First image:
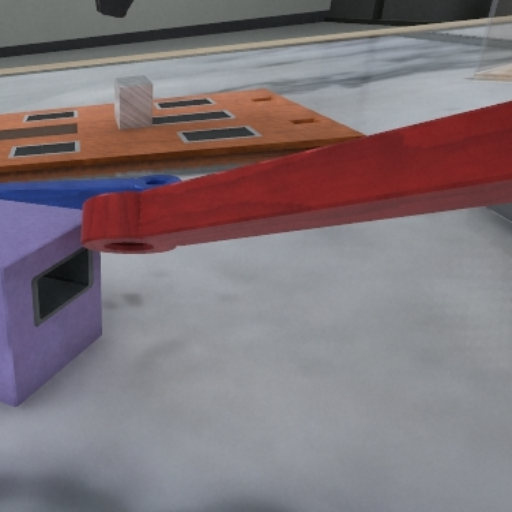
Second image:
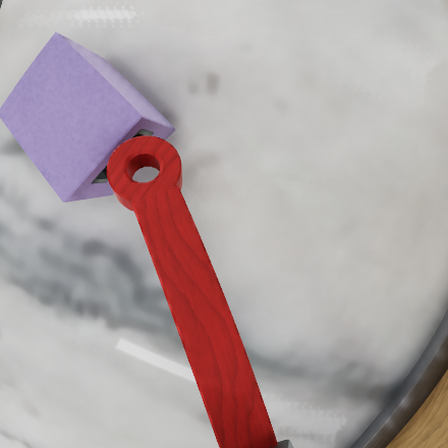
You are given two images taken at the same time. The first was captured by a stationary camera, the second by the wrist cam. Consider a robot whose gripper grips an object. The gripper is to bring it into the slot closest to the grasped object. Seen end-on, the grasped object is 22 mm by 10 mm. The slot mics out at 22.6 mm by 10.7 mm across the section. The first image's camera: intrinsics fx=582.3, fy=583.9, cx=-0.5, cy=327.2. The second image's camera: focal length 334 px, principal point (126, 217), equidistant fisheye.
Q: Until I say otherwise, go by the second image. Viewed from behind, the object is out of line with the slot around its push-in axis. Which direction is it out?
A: Clockwise
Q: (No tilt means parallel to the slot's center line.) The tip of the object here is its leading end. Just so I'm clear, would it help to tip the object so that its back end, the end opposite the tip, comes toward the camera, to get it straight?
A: No
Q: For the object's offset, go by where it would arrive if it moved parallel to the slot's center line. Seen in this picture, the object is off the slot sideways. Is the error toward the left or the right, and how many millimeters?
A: Toward the right, 5 mm
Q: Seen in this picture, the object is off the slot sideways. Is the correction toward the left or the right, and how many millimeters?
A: Toward the left, 5 mm
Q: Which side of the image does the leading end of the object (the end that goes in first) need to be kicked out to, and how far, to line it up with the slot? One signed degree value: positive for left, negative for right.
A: 16°
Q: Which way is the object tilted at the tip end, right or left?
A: Right
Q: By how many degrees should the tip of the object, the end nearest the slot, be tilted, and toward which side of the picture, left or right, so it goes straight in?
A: 16° to the left
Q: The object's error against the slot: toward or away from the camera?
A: Toward
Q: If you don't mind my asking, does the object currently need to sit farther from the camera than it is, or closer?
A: farther
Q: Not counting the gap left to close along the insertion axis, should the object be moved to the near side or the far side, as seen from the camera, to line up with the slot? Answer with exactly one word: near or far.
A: far
